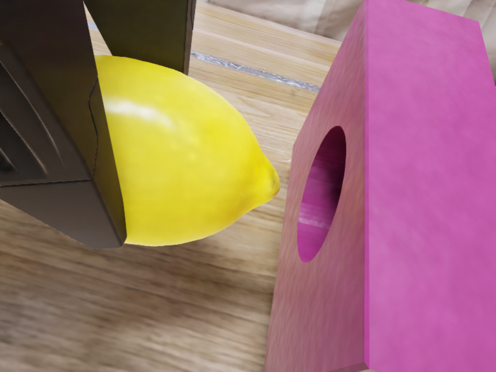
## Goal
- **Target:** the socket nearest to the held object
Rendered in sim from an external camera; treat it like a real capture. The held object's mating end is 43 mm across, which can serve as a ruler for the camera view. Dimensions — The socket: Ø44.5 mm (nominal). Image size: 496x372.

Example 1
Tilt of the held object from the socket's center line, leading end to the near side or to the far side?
Near side

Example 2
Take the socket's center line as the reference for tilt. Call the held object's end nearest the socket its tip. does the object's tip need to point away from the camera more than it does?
yes

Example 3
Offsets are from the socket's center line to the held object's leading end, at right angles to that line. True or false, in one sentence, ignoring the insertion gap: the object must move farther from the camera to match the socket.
False, it must not move farther from the camera.

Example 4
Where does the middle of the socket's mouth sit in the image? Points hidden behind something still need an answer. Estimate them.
(318, 193)

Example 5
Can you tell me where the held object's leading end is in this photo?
(280, 187)

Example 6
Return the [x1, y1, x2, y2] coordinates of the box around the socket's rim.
[297, 125, 346, 262]

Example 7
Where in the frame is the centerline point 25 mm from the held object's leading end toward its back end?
(206, 170)

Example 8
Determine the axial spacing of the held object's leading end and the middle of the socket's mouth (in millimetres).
12 mm

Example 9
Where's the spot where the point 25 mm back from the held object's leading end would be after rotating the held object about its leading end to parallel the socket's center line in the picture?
(206, 169)

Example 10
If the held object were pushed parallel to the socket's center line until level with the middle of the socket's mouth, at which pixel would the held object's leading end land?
(313, 196)

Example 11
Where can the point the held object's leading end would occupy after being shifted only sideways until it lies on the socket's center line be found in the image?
(283, 185)
